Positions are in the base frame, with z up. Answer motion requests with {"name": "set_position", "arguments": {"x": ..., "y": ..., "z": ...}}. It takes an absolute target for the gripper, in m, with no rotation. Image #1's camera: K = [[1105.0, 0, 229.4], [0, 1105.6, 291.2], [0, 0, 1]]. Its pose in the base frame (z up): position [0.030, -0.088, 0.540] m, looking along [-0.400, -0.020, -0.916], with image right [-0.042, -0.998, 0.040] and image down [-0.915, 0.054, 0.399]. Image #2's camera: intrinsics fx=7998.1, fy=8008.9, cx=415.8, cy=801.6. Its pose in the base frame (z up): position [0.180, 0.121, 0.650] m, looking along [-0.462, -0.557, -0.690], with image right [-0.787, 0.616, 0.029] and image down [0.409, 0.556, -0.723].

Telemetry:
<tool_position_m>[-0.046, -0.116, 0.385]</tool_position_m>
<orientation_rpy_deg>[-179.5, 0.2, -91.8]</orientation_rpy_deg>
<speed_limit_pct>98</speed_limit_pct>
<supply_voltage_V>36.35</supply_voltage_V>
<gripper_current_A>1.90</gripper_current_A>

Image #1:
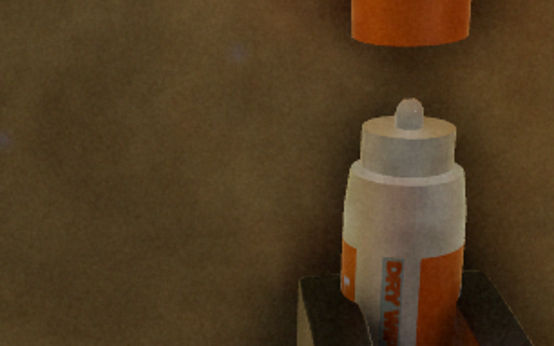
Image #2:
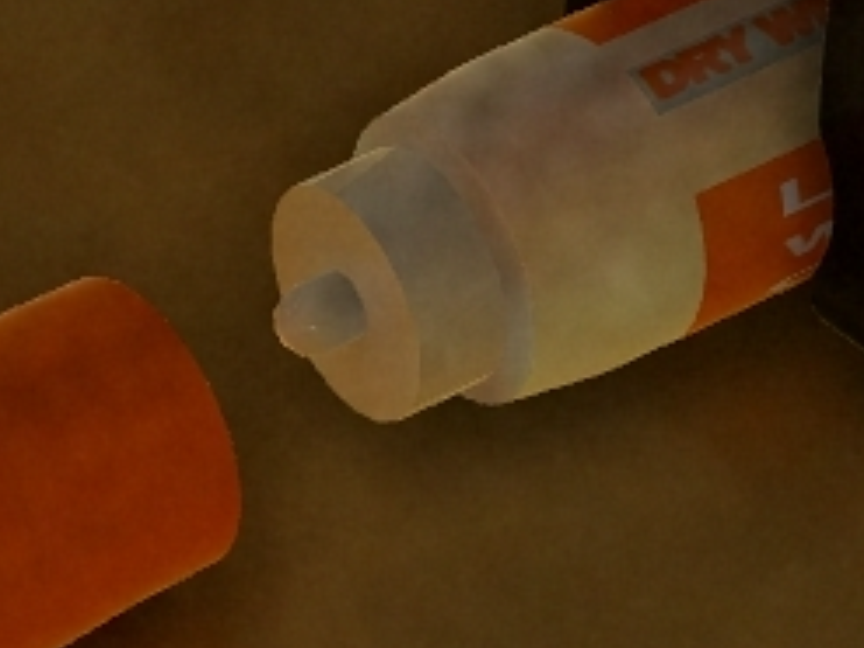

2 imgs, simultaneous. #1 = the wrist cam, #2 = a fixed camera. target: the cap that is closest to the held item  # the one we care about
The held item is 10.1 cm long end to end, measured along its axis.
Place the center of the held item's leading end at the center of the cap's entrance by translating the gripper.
{"name": "set_position", "arguments": {"x": -0.038, "y": -0.116, "z": 0.383}}
